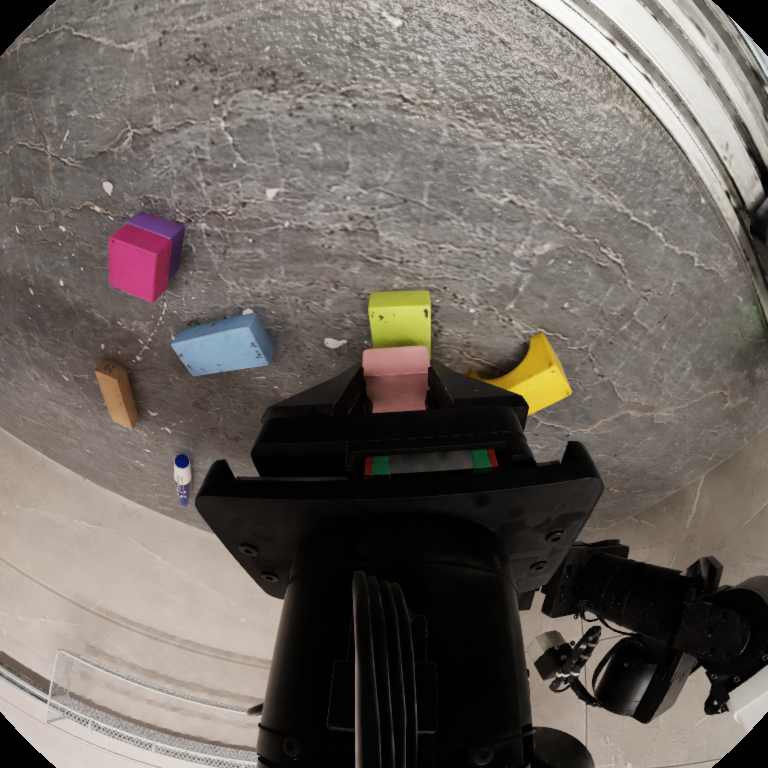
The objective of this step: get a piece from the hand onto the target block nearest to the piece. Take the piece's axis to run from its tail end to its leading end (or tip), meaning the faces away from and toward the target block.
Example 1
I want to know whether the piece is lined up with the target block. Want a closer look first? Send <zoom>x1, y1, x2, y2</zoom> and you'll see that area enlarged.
<zoom>310, 270, 500, 460</zoom>
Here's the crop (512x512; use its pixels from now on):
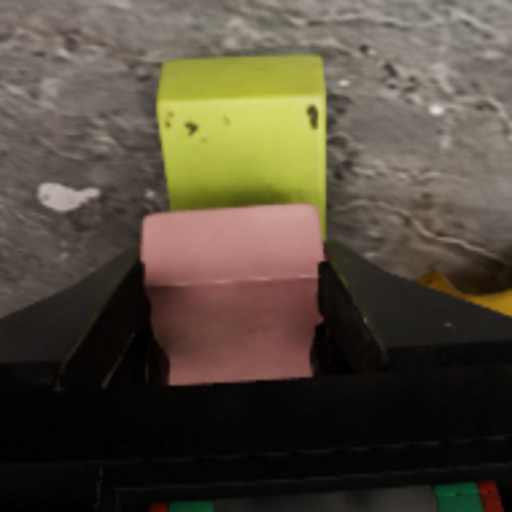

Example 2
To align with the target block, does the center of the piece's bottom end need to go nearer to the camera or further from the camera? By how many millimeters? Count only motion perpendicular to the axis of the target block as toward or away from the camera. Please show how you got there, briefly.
Leading end at (239, 299), target block at (249, 229)
Gap along the axis ≈ 10.6 mm
Pushed straight on, it lands at (241, 261)
Its miss has a component of 32.7 px further from the camera
Scale that way ≈ 3.73 px/mm
Offset = 32.7 / 3.73 = 8.8 mm
Final answer: Nearer, 8.8 mm

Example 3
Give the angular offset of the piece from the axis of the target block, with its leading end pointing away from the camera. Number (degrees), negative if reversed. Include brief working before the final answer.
Leading end at (239, 299)
10 mm back along its center line: (241, 345)
If it were straight, that would be at (237, 338)
The difference has a component of 7.6 px further from the camera
At about 3.55 px/mm, that's 7.6 / 3.55 = 2.1 mm
Its tail end leans asin(2.1 / 10) = 12° that way, so its leading end points nearer to the camera
Final answer: -12

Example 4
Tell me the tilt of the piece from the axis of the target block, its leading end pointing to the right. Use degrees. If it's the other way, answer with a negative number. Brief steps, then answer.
Leading end at (239, 299)
10 mm back along its center line: (241, 345)
If it were straight, that would be at (237, 338)
The difference has a component of 4.2 px to the right
At about 5.37 px/mm, that's 4.2 / 5.37 = 0.8 mm
Its tail end leans asin(0.8 / 10) = 5° that way, so its leading end points to the left
Final answer: -5
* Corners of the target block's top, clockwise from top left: (153, 102), (326, 96), (325, 332), (187, 335)
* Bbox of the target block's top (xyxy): [153, 96, 326, 335]
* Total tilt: 13°
